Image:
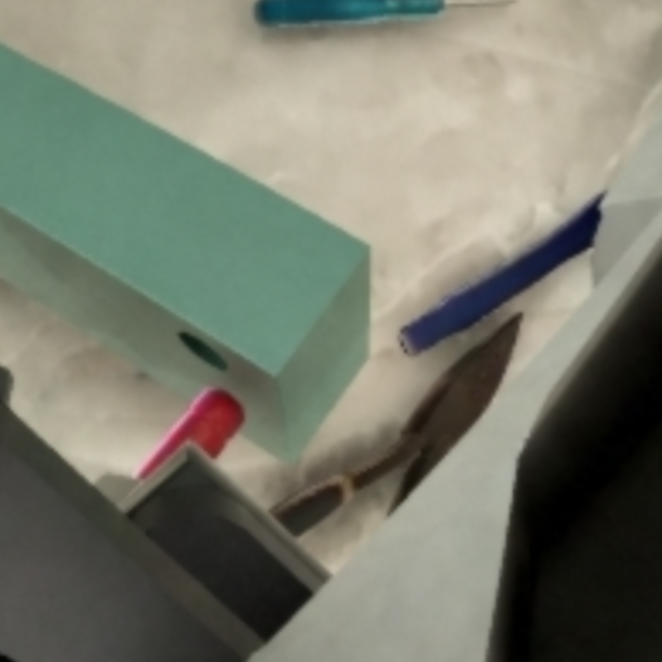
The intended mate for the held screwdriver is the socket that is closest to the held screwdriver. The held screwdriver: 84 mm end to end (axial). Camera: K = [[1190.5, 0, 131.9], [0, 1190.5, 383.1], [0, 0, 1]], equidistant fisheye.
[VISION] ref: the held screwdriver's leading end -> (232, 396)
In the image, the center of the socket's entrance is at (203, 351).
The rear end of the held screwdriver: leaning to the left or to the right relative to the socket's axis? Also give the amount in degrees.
2 degrees left
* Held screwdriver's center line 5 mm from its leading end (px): (212, 420)
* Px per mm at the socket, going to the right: 6.4
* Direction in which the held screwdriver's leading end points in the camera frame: [0.63, -0.76, 0.12]
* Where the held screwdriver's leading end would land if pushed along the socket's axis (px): (241, 384)
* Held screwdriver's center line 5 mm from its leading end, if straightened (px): (214, 421)
